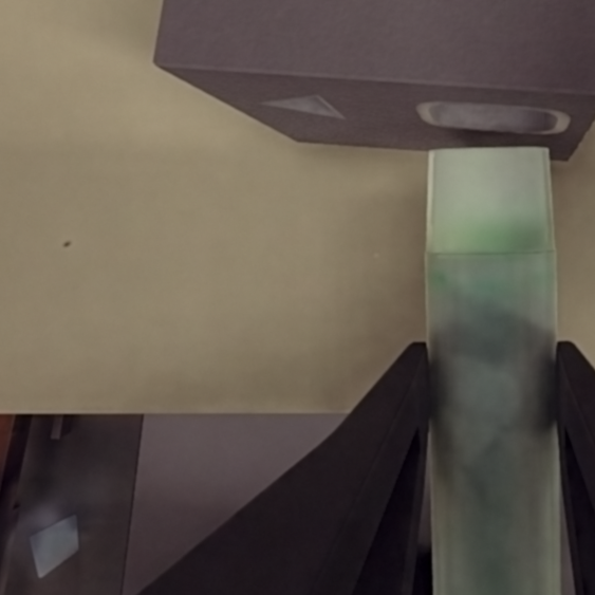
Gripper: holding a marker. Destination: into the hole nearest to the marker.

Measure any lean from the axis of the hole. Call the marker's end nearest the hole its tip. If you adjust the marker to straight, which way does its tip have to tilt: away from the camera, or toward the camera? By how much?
Away from the camera, 6.2 degrees
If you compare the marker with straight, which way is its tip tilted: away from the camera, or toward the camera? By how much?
Toward the camera, 6.2 degrees
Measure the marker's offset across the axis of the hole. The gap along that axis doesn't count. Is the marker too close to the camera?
Yes.
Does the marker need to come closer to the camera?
No.
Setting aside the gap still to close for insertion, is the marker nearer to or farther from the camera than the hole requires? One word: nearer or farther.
nearer
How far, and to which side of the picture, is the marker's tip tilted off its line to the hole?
5.6° to the left
